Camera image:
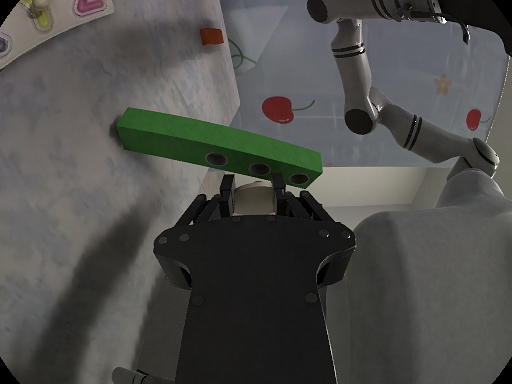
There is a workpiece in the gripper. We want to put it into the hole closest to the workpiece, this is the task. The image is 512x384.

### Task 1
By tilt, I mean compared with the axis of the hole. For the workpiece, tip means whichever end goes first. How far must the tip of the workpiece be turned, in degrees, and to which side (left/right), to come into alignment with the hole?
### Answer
6 degrees, right
